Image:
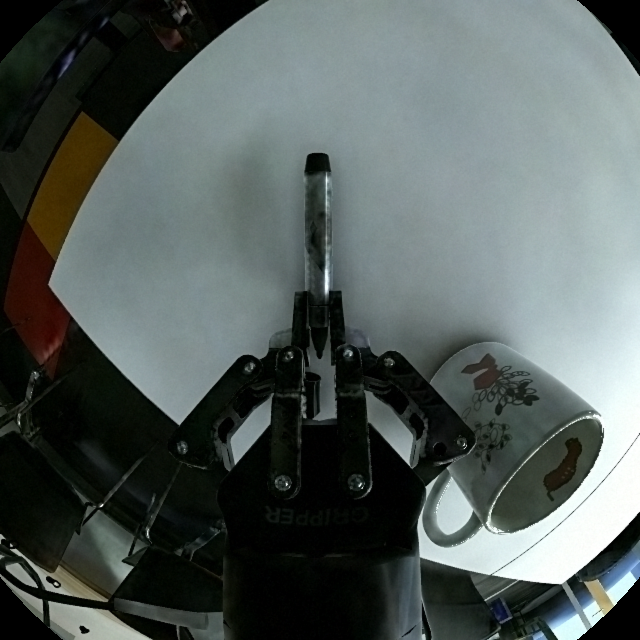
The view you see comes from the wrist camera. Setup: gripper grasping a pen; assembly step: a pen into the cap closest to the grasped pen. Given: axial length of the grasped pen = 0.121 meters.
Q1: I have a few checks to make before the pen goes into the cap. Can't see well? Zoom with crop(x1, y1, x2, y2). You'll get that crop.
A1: crop(270, 300, 370, 400)
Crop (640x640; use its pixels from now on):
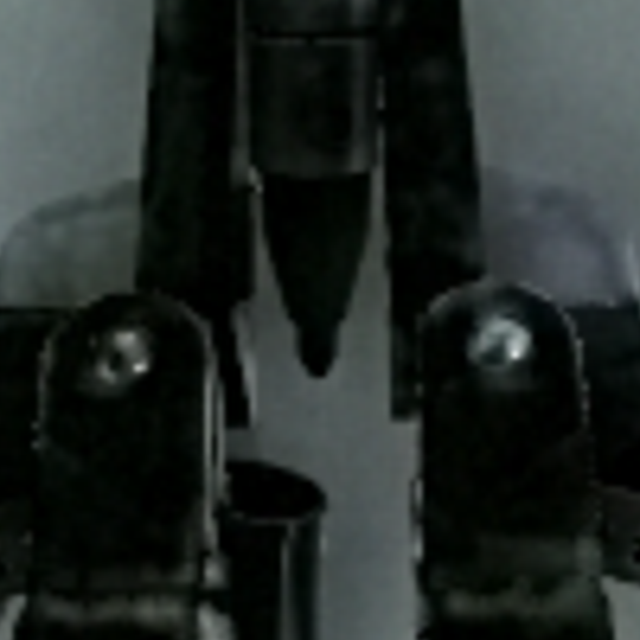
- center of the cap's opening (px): (253, 489)
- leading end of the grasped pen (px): (317, 378)
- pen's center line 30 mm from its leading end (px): (314, 84)
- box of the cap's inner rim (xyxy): [187, 461, 319, 519]
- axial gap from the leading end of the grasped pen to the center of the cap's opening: 14.8 mm
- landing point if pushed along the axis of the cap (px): (290, 514)

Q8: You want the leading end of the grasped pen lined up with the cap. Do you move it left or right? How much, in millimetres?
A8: left, 4.1 mm

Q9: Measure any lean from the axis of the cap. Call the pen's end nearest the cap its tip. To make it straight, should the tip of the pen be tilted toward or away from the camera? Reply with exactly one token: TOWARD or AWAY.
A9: TOWARD

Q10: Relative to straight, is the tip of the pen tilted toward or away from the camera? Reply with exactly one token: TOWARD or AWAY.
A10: AWAY

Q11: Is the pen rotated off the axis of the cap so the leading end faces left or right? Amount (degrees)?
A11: right, 11 degrees

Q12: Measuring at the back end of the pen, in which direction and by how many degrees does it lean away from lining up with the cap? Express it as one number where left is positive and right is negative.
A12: +11°

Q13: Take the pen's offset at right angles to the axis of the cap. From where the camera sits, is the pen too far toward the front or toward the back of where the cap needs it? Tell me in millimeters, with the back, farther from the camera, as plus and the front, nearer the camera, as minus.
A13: -4.2 mm
